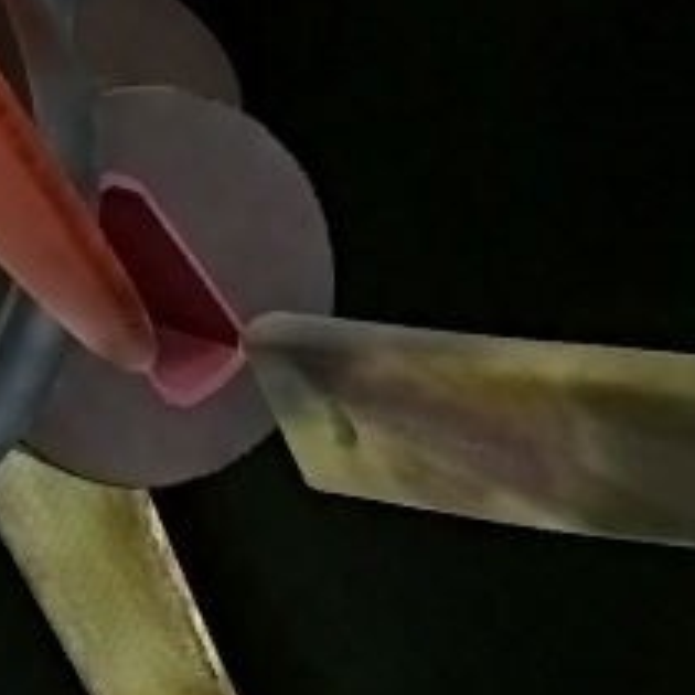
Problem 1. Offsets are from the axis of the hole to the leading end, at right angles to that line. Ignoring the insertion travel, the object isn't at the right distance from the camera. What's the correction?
Bring it closer to the camera.
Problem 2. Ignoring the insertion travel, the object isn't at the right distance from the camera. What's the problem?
It's too far from the camera.
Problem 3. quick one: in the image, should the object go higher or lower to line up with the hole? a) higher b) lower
a
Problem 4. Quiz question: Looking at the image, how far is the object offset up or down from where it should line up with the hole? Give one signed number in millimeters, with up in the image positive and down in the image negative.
-9 mm
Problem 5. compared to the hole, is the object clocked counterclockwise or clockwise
clockwise
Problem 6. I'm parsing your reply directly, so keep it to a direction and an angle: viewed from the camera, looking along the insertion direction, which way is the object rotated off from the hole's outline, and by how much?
clockwise 11.1°
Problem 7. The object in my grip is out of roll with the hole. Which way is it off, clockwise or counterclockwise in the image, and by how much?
Clockwise, by 11.1°.
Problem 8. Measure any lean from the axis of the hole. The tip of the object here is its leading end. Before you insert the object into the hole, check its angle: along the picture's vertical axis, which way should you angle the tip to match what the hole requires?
Up
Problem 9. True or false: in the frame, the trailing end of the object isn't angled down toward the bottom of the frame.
True
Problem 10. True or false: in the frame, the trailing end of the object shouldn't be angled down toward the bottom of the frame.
False
